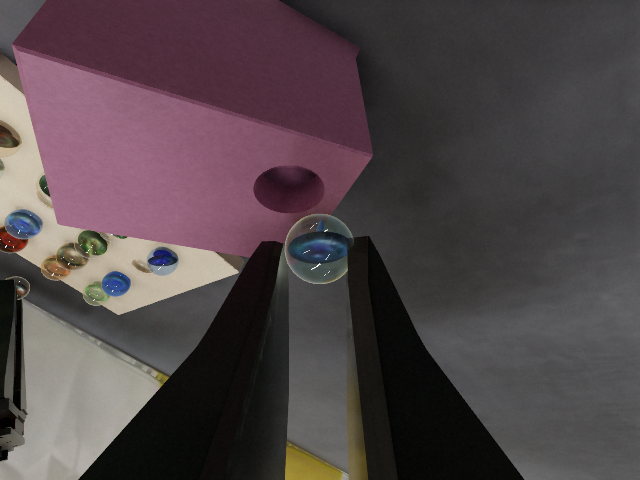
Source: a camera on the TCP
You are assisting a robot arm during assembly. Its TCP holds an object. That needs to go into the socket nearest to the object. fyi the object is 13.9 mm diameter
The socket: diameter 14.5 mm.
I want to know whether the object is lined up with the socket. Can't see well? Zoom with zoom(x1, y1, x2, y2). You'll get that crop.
zoom(210, 80, 410, 280)
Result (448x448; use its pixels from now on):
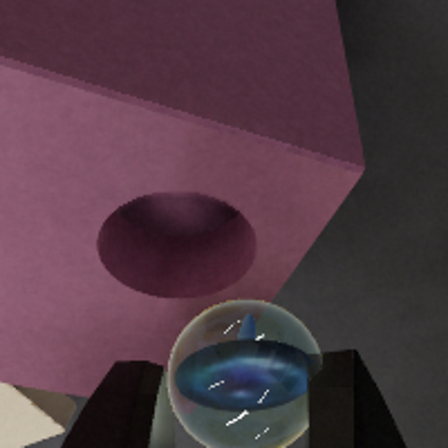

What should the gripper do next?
Tilt the object's back end 2 deg nearer to the camera, pivoting on its leading end. Move the object 6 mm to the left and 4 mm nearer to the camera. Then slide it straight in.

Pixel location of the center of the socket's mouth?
(177, 249)

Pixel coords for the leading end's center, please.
(241, 313)

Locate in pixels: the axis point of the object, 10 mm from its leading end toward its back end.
(248, 408)

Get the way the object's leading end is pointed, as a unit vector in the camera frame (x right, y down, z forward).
[-0.06, -0.85, 0.53]

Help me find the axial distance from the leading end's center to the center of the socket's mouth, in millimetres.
4

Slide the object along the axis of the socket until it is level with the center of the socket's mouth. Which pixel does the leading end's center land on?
(240, 277)

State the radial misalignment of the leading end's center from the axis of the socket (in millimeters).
7
